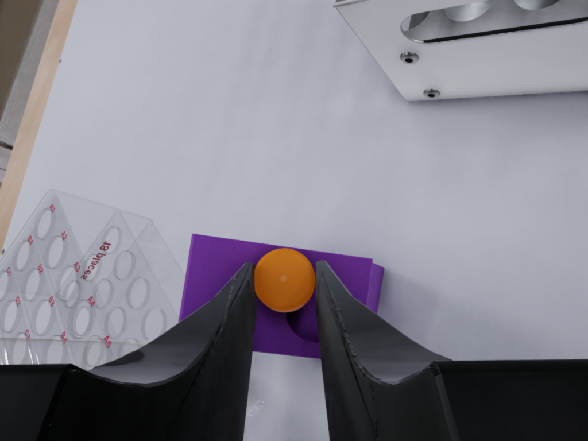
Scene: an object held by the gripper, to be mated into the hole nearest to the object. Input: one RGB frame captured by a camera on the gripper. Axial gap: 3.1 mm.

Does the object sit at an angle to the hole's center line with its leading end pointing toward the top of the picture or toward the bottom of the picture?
Down

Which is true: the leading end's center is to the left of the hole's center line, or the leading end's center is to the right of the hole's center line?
Left

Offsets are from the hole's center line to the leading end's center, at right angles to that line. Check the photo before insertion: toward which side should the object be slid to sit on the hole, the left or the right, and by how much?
The right, 12.2 mm

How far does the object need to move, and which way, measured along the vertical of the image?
10.3 mm toward the bottom

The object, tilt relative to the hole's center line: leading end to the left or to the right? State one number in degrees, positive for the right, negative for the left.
7.7

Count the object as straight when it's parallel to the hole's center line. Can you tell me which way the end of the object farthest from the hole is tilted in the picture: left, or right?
Left
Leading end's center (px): (285, 282)
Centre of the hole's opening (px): (318, 309)
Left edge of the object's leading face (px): (255, 282)
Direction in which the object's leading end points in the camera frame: [0.03, 0.25, 0.97]
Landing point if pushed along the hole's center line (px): (284, 281)
